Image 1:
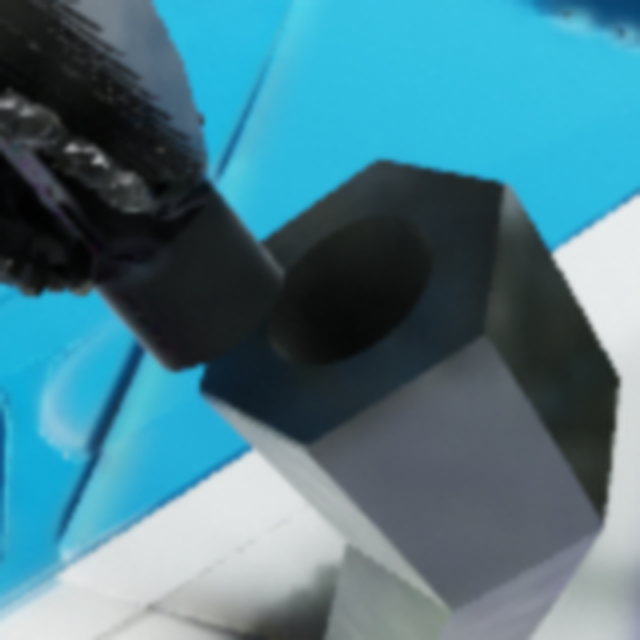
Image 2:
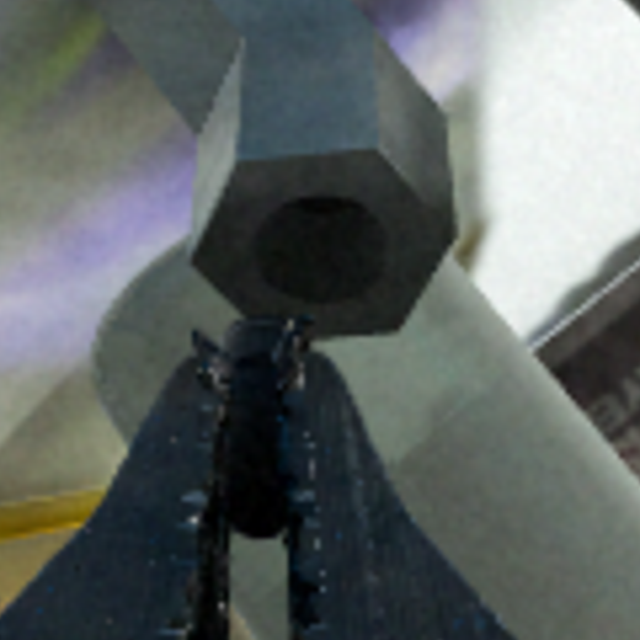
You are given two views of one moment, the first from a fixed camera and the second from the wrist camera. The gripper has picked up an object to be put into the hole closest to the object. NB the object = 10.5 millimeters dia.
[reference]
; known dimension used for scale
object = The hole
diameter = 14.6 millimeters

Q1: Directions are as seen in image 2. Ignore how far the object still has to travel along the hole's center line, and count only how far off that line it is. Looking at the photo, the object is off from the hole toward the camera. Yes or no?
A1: No

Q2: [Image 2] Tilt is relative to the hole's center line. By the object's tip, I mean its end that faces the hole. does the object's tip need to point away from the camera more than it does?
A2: no

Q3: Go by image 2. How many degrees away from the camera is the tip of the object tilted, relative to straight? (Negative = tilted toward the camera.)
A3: 10.3°

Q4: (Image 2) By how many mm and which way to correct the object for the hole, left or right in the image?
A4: 6 mm right

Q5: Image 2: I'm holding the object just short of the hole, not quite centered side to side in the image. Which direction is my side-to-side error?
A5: Leftward.
